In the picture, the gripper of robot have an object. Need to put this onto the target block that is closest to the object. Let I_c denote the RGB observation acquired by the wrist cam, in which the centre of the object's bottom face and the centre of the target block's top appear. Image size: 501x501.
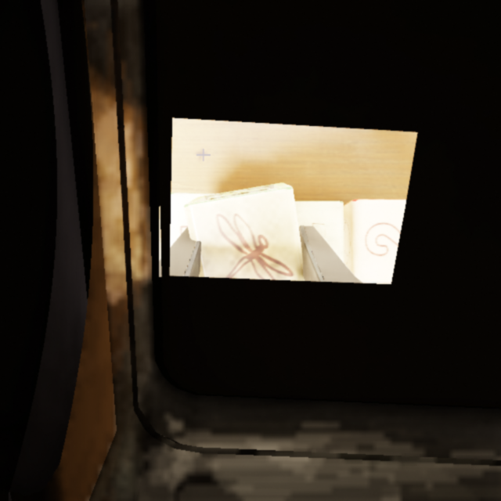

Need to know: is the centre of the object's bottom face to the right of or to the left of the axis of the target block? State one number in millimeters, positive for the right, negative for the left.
13.8
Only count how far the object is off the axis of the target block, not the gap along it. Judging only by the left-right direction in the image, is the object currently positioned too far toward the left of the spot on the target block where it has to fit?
No
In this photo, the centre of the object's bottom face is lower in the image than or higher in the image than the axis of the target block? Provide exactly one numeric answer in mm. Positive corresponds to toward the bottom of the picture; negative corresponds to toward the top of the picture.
-0.1
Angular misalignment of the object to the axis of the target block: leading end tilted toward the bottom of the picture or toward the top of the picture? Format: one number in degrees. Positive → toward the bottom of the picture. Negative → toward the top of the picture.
-14
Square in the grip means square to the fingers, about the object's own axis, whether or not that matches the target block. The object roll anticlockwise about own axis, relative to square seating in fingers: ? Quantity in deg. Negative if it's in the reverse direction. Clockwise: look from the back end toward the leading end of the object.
12
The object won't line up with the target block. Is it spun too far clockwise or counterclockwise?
It's spun 11° too far counterclockwise.
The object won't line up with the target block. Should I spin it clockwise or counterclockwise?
Spin it 11° clockwise.
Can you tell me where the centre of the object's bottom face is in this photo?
[247, 233]
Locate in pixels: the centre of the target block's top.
[208, 234]
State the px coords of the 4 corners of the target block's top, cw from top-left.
[169, 191], [250, 193], [247, 278], [166, 276]
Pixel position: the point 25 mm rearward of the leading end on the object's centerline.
[247, 247]
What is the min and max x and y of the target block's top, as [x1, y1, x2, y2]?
[166, 191, 250, 278]
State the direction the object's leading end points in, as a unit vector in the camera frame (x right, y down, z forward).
[-0.01, -0.20, 0.98]
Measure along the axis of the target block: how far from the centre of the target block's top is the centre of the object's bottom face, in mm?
Can't tell exactly from nearly end-on: about 1 to 16 mm. A look from the side would settle it.
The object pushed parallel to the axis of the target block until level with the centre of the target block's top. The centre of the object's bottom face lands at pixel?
[247, 234]
